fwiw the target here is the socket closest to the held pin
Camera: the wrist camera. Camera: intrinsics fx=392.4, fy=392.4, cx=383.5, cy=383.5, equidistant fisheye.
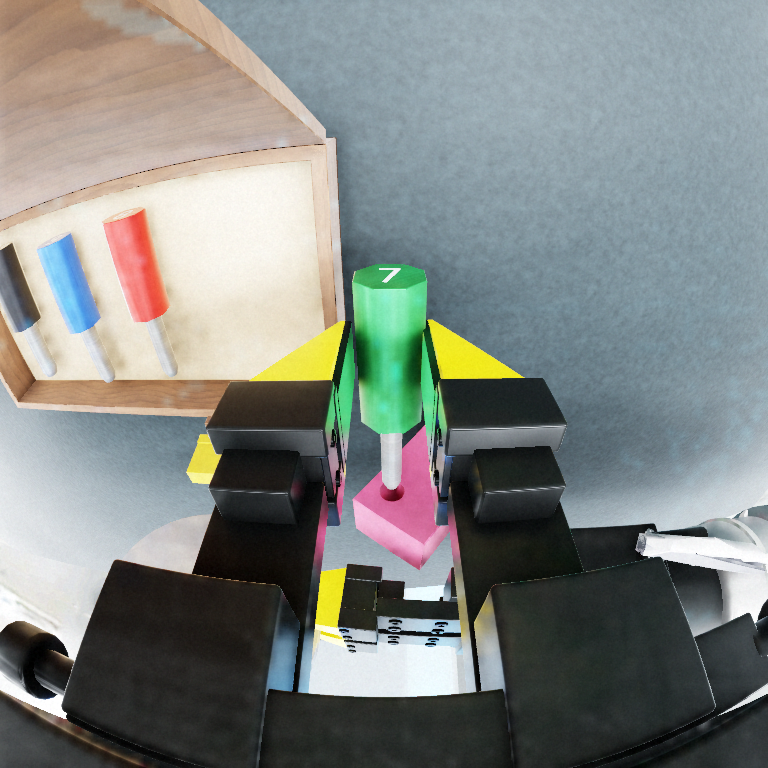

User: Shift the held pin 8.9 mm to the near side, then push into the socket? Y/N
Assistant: No. That move goes the wrong way. Swing the held pin's tail end 4° to the near side, pivoting on its leading end. Shift the held pin 8.9 mm to the far side. Then guide it straight in.
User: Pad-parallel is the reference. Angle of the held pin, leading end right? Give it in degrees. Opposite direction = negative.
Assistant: 0
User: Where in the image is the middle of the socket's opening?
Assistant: [391, 491]
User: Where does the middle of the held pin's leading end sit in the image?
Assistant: [391, 485]
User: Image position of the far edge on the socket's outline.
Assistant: [392, 481]
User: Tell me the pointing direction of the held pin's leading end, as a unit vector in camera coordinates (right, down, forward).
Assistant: [0.02, 0.81, 0.59]
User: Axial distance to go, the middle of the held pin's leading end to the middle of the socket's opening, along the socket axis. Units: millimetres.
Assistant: 16.9 mm
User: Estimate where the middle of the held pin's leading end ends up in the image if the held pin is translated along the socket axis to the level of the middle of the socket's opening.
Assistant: [391, 509]
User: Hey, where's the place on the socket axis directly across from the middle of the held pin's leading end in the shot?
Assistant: [392, 466]
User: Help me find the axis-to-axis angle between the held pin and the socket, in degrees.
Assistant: 4°
